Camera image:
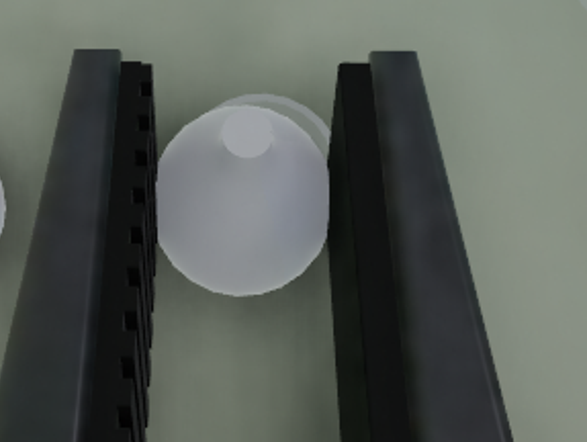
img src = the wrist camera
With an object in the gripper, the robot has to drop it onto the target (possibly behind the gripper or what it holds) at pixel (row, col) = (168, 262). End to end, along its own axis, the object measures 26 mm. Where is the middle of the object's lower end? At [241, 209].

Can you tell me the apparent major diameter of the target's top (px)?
164
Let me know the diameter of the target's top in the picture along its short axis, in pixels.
155
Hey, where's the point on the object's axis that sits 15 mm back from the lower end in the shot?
[244, 169]
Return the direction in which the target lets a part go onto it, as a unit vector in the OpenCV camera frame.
[-0.04, 0.32, 0.95]
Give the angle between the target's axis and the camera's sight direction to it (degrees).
17.4
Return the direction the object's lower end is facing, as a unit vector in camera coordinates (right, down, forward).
[-0.02, 0.32, 0.95]
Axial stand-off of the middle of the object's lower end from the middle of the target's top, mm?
7 mm
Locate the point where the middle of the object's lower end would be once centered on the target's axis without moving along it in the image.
[265, 150]
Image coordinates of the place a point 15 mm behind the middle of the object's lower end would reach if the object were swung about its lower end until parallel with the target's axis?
[247, 169]
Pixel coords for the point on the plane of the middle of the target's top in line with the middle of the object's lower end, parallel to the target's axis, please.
[238, 224]
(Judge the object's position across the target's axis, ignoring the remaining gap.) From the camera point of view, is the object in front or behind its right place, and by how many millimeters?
In front, 7 mm
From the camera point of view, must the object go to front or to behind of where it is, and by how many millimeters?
To behind, 7 mm
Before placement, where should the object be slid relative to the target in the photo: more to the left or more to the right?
It should be slid more to the right.
